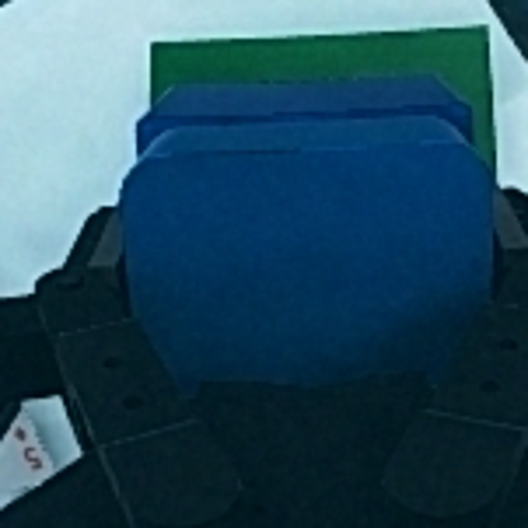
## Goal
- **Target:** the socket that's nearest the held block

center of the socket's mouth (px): [318, 207]
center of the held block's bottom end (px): [310, 210]
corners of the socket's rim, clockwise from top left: [192, 84], [442, 73], [452, 328], [194, 330]
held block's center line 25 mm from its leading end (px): [310, 248]
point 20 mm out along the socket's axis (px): [308, 209]

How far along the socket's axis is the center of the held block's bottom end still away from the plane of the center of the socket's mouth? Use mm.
Hard to tell when looking along the axis: probably 9 to 31 mm. A side view would help.
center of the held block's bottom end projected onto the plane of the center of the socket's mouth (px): [319, 207]
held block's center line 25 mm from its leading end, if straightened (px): [294, 213]

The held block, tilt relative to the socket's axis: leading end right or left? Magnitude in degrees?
left, 7.3 degrees

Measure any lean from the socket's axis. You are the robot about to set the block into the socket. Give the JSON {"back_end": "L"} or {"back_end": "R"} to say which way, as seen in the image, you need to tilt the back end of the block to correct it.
{"back_end": "L"}

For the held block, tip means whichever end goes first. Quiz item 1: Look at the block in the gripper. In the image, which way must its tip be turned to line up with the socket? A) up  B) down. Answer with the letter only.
B

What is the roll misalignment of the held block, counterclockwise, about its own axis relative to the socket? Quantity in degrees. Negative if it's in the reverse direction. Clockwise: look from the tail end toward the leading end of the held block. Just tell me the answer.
0.3
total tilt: 18.7 degrees
